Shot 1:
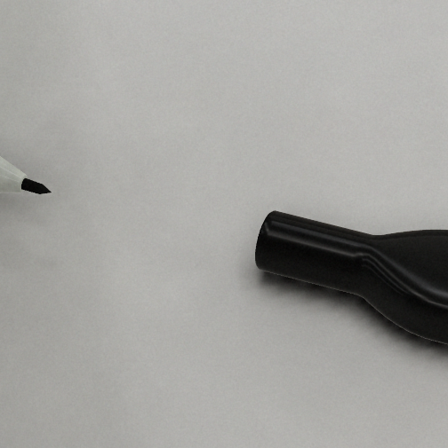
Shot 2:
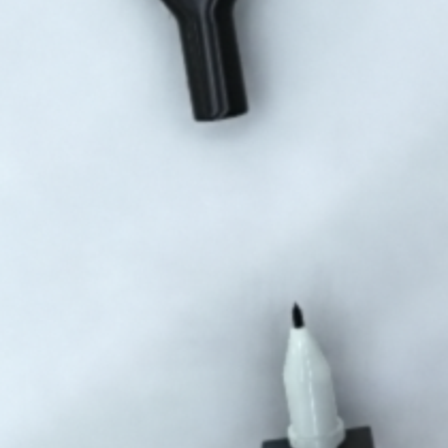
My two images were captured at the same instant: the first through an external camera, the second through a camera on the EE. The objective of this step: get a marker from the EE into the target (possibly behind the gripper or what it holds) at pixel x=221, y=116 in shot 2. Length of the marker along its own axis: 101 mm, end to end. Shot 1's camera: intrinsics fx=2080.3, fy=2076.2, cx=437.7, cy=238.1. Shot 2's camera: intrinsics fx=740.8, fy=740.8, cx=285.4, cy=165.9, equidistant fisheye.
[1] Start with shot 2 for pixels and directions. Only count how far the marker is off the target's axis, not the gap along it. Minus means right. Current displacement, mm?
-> -7.3 mm
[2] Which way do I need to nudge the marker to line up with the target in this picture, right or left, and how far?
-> Left, 7.3 mm
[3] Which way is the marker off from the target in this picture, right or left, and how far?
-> Right, 7.3 mm
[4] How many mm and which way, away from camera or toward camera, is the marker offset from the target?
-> 7.5 mm toward the camera.
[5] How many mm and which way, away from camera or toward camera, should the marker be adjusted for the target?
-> 7.5 mm away from the camera.
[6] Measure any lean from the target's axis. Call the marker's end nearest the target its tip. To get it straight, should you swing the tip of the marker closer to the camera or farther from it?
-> closer
